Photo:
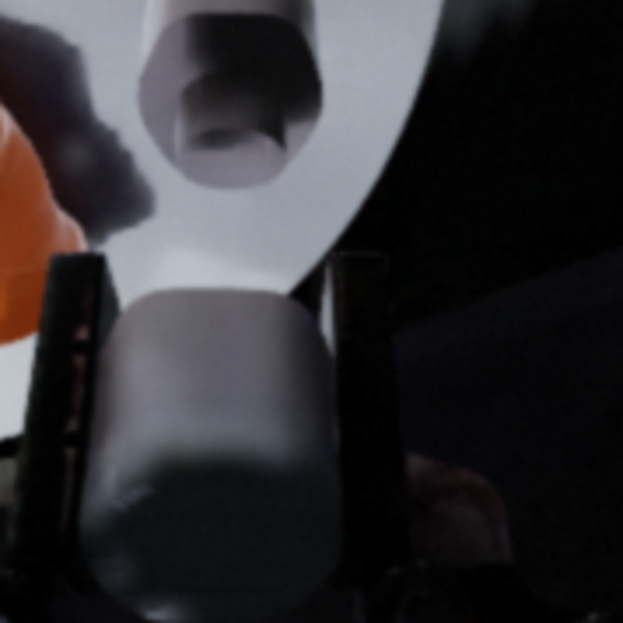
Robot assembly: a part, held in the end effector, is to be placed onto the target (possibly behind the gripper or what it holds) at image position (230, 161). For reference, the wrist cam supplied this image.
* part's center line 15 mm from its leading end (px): (213, 505)
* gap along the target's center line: 42.3 mm
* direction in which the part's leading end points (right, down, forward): [-0.02, -0.71, 0.70]
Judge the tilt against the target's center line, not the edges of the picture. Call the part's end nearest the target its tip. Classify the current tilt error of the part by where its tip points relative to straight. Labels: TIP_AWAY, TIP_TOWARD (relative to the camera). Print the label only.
TIP_AWAY
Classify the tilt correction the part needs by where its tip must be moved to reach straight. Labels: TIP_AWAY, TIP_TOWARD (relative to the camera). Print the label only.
TIP_TOWARD
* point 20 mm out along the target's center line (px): (230, 271)
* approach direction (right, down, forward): [-0.03, -0.82, 0.57]
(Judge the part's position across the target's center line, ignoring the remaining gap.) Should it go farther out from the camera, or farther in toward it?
Farther out from the camera, 8.7 mm.
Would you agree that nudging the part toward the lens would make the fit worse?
Yes
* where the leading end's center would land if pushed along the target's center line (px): (219, 130)
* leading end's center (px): (216, 392)
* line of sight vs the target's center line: 56 degrees
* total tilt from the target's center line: 10 degrees
